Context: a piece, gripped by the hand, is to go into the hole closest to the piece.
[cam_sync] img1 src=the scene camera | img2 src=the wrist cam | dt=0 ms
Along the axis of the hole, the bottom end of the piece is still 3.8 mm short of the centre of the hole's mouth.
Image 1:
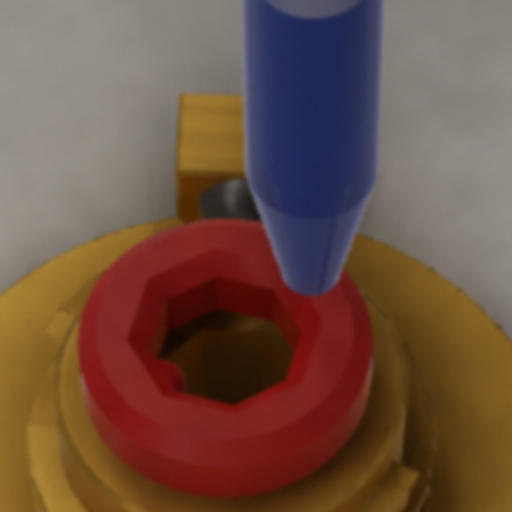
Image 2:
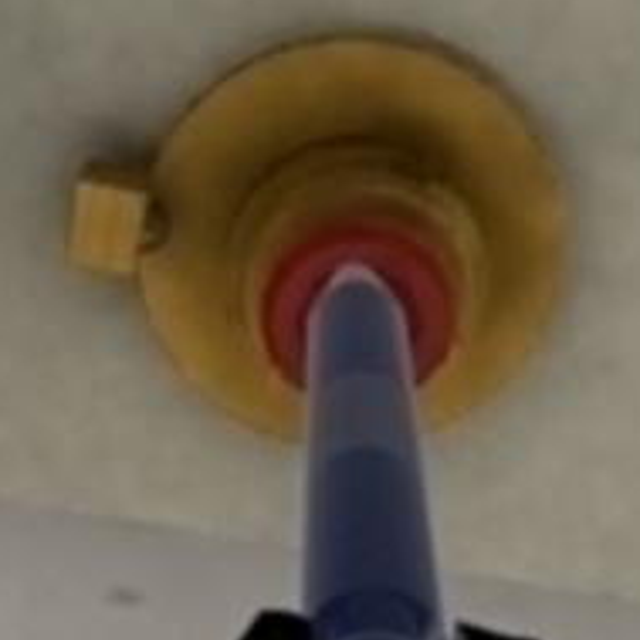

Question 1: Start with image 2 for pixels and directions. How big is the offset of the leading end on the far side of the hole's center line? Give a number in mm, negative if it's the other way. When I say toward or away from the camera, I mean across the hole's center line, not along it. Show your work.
Image 2: leading end at [354, 281], hole at [358, 324]
Image 1: leading end at [310, 274], hole at [224, 329]
Let g be the gap along the axis, d the offset away from image 2's camera, and s the offset to the right in image 2
s ≈ 0.1 mm
In image 2 it looks -3.7 mm out along the axis: 0.36 g + 0.93 d = -3.7
In image 1 it looks 3.2 mm out along the axis: 0.54 g - 0.23 d - 0.81 s = 3.2
Solving: g = 3.8 mm, d = -5.4 mm
Answer: -5.4
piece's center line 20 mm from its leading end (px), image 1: [312, 65]
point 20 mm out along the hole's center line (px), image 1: [220, 135]
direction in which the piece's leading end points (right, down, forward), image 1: [0.00, 0.56, 0.83]
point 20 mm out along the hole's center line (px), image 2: [370, 414]
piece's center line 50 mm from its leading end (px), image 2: [369, 575]
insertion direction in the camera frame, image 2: [-0.02, -0.41, 0.91]
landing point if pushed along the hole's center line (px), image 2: [352, 267]
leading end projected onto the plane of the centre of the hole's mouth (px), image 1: [310, 308]
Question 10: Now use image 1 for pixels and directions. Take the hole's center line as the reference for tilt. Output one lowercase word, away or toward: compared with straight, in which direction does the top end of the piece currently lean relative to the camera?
away
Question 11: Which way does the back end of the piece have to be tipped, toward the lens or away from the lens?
Toward the lens
